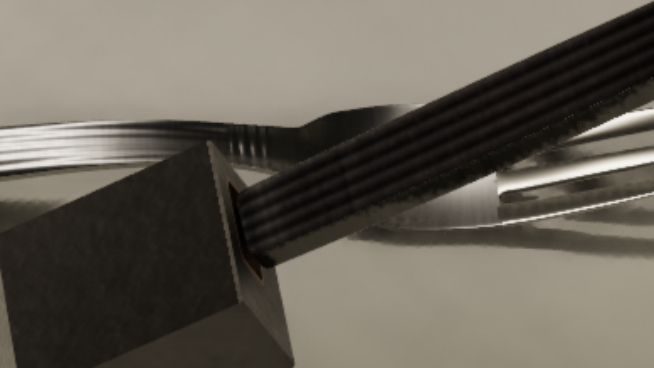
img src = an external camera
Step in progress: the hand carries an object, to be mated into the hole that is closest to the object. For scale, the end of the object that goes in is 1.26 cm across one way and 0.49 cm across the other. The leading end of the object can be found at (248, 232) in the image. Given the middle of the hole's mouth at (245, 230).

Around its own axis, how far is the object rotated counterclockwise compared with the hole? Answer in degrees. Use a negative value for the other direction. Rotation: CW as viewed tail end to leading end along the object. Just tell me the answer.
3

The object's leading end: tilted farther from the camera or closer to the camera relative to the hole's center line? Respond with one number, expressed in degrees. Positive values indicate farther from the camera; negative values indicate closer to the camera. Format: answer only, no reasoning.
0

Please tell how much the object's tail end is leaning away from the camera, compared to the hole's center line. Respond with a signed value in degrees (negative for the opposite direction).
0

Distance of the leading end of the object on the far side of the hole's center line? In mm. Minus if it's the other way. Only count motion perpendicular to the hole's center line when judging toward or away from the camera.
-4

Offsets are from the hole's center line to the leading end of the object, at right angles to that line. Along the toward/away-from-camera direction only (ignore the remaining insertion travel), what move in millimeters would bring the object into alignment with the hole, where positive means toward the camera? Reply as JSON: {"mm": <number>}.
{"mm": -4}

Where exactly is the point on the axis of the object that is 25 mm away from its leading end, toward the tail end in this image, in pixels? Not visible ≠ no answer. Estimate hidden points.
(413, 158)

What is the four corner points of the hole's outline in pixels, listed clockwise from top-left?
(226, 178), (248, 205), (264, 283), (242, 256)

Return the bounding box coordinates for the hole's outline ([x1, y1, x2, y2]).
[226, 178, 264, 283]

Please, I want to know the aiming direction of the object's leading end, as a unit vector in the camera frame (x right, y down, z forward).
[-0.88, 0.40, 0.26]

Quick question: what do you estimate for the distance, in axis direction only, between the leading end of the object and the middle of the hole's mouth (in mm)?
1

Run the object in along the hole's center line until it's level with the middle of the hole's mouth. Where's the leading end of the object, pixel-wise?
(240, 236)

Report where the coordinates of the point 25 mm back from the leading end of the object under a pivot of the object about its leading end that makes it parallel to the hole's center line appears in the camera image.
(414, 159)

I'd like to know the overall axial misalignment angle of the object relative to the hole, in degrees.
0
